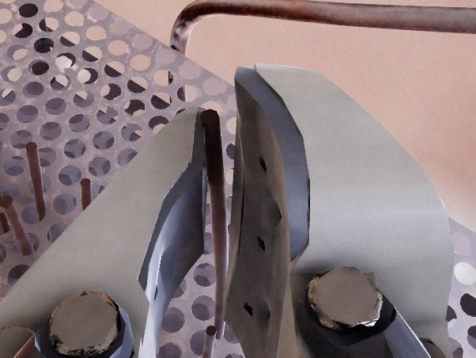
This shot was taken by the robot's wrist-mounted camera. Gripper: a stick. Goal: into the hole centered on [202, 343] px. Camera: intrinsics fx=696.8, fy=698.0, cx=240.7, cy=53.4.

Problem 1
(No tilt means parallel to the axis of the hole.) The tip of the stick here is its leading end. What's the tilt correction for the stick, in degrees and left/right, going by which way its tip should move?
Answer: 5° left
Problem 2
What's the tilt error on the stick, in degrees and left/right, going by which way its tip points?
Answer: 5° right
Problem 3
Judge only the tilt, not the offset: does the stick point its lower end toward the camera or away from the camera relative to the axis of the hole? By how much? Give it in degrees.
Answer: away, 1°
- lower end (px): [218, 334]
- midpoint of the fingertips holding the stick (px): [215, 118]
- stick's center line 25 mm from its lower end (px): [217, 306]
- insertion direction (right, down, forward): [-0.10, 0.62, 0.78]
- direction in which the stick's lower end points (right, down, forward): [-0.01, 0.61, 0.79]
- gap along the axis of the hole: 1.49 cm
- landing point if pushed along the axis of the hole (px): [214, 349]
